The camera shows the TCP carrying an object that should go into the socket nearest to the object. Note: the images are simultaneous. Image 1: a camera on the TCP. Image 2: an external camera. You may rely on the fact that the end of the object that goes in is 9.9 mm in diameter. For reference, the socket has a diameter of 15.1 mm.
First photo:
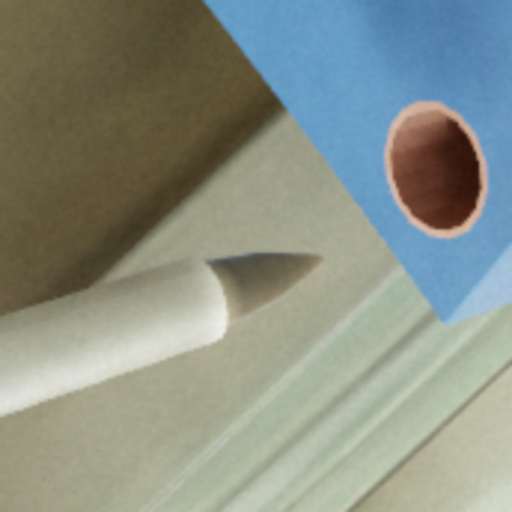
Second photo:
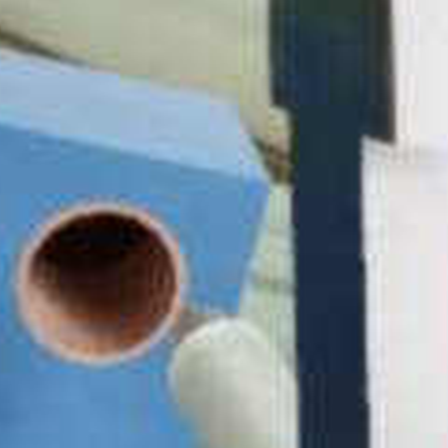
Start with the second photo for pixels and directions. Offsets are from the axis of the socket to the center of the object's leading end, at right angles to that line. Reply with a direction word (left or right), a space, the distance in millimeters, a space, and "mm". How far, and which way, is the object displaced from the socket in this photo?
right 7 mm
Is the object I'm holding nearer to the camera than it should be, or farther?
It's nearer than it should be.
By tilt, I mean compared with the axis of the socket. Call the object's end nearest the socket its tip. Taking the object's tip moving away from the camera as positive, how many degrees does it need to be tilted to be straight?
6°
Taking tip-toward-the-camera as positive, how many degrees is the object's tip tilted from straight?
6 degrees
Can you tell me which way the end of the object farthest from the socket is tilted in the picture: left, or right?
Right
